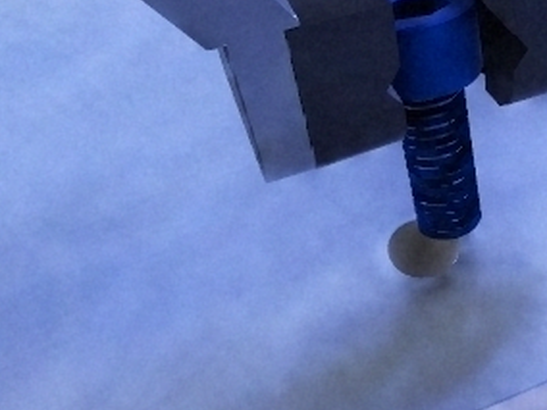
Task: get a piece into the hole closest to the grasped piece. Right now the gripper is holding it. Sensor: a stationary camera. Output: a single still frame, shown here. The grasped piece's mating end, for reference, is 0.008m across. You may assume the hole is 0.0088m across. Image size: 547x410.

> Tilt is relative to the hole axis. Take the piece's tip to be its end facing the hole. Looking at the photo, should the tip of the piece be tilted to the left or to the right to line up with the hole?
To the left.
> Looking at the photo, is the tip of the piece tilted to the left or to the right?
To the right.
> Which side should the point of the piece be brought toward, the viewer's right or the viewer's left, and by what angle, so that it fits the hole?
The viewer's left, 6°
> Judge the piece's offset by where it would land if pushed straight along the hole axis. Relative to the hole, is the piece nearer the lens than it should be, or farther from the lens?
Farther
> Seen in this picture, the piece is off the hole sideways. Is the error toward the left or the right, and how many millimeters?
Toward the right, 3 mm
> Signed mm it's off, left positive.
-3 mm
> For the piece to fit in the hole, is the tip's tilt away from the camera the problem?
No
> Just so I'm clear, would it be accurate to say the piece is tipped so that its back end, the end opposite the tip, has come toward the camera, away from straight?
No
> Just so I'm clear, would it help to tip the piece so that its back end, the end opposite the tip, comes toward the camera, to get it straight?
Yes
